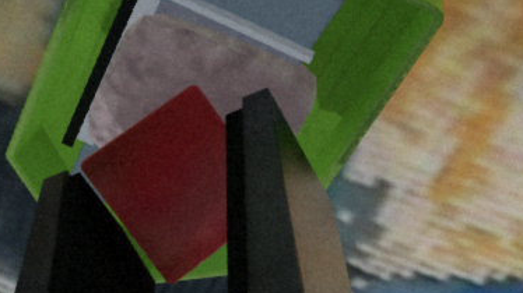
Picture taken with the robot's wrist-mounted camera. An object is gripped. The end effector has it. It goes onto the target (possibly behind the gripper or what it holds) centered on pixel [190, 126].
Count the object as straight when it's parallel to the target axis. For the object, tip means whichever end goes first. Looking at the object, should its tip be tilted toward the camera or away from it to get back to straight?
toward

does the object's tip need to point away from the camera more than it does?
no

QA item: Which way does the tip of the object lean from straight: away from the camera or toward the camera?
The tip leans 29° away from the camera.

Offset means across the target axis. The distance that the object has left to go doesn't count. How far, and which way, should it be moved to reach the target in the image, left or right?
2 mm left

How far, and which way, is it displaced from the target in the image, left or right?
2 mm right

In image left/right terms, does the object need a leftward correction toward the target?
Yes
